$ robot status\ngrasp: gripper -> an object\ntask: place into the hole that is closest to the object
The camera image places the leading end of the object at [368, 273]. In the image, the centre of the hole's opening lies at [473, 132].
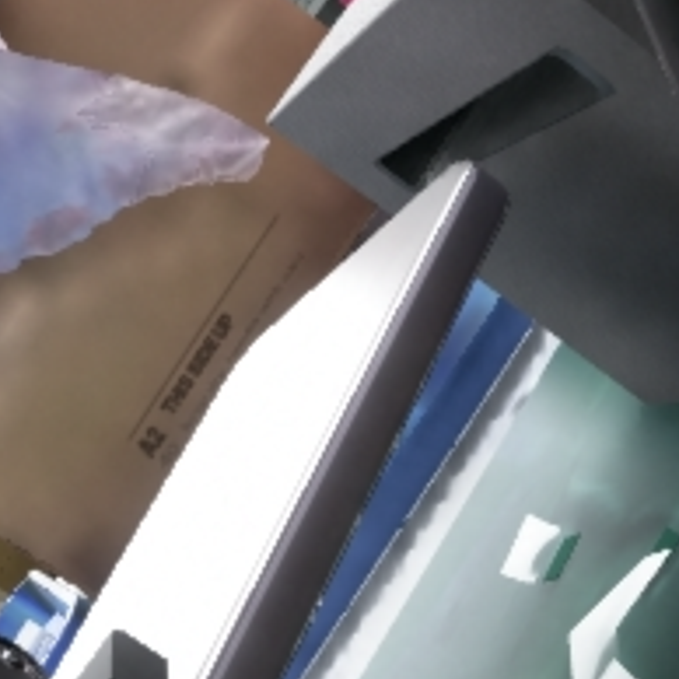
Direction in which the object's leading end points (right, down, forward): [0.35, -0.71, 0.61]
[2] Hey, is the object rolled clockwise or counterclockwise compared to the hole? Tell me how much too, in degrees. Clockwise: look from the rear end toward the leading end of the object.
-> 0°
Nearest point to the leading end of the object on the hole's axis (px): [381, 275]
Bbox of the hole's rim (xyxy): [376, 50, 607, 191]
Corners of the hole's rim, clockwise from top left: [376, 161], [552, 50], [607, 94], [417, 191]
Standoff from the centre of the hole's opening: 29.3 mm
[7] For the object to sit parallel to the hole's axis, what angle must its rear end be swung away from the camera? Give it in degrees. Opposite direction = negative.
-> 25
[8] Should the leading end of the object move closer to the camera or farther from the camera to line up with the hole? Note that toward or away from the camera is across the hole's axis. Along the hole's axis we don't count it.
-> Closer
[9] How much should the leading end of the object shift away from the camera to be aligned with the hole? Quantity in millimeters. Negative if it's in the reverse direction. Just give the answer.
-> -2.7
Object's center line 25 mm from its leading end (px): [305, 385]
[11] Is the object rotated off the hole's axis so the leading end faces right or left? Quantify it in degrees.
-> 3° left
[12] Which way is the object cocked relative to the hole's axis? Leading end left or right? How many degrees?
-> 3° left
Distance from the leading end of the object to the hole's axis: 3.4 mm
